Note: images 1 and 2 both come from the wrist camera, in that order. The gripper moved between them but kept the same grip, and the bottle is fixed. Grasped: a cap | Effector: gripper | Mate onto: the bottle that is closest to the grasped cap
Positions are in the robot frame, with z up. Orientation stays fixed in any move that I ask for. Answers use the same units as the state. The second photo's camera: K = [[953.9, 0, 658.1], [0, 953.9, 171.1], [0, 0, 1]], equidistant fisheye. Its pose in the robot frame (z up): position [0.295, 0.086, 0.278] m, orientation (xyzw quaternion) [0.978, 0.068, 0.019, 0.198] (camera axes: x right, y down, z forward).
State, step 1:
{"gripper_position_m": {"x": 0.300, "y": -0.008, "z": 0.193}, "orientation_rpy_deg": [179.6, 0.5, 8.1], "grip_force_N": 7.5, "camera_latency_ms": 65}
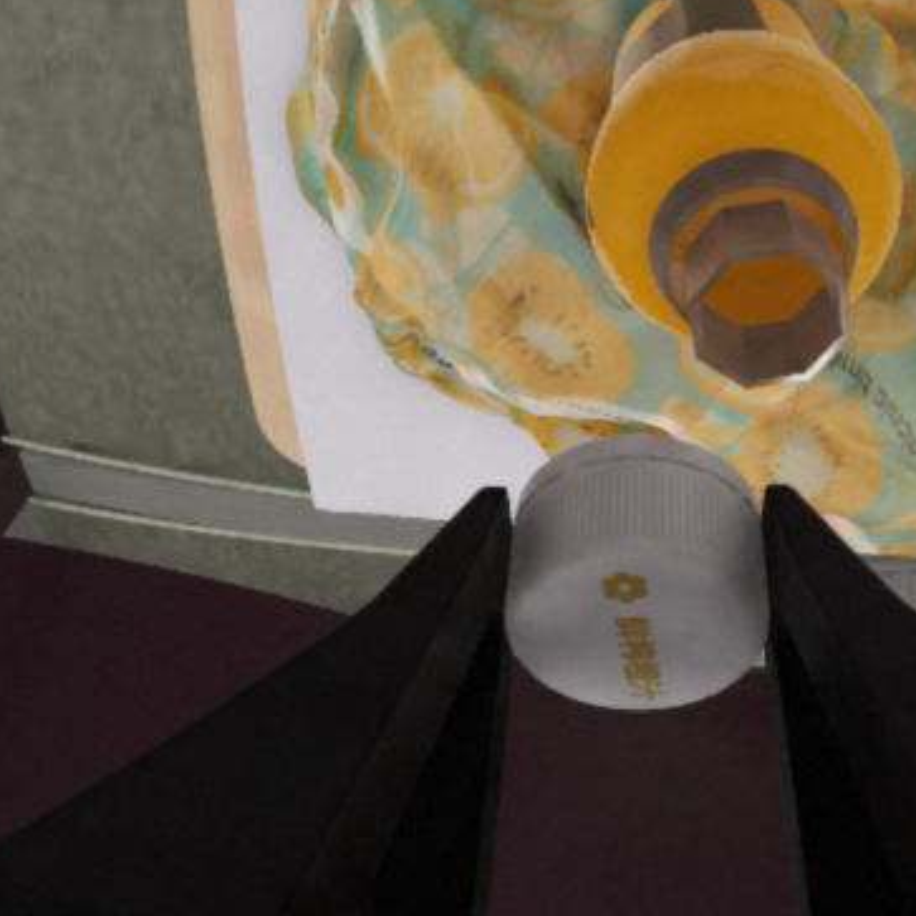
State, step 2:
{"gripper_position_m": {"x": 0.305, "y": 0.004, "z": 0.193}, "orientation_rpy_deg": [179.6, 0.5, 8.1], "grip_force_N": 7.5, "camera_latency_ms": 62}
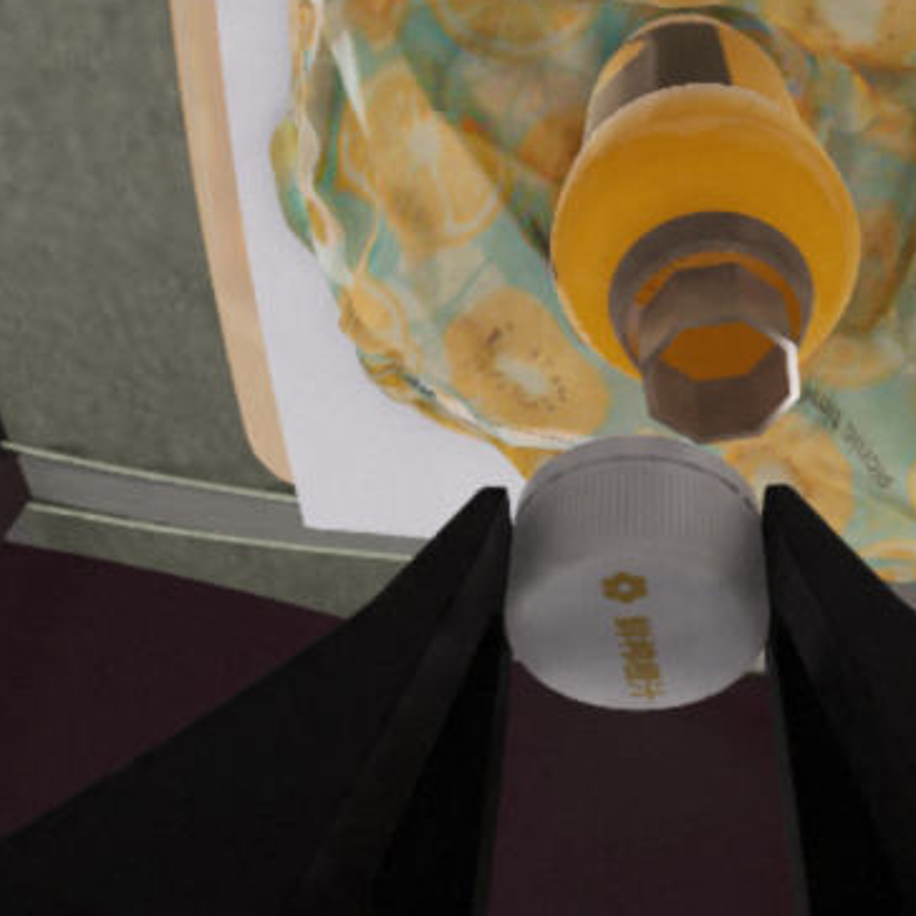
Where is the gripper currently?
{"x": 0.305, "y": 0.004, "z": 0.193}
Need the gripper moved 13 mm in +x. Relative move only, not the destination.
{"x": 0.013, "y": 0.000, "z": 0.000}
